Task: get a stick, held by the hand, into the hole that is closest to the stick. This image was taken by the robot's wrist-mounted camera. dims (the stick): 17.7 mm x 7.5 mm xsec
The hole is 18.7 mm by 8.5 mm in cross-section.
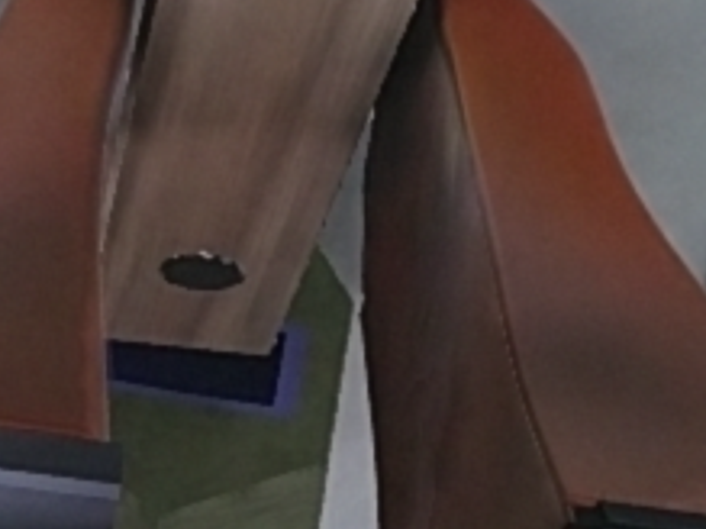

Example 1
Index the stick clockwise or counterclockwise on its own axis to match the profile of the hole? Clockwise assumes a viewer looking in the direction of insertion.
Clockwise
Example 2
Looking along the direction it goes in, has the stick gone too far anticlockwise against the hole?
Yes
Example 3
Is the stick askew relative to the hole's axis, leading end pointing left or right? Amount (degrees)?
Left, 7.1 degrees
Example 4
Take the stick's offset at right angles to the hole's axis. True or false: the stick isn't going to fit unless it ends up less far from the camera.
False
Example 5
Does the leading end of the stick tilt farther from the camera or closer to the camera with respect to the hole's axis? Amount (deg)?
Farther, 0.7 degrees
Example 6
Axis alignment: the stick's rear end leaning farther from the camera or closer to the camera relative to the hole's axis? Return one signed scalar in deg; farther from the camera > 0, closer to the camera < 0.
-0.7
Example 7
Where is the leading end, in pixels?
[177, 312]
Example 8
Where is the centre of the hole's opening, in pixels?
[189, 355]
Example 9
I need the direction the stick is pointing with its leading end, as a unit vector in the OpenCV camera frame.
[0.01, 0.41, 0.91]
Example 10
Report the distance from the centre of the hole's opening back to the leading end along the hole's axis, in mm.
20.4 mm
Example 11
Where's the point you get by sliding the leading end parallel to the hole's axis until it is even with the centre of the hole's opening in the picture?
[178, 392]
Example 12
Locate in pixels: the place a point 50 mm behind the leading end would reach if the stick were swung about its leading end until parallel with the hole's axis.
[174, 47]
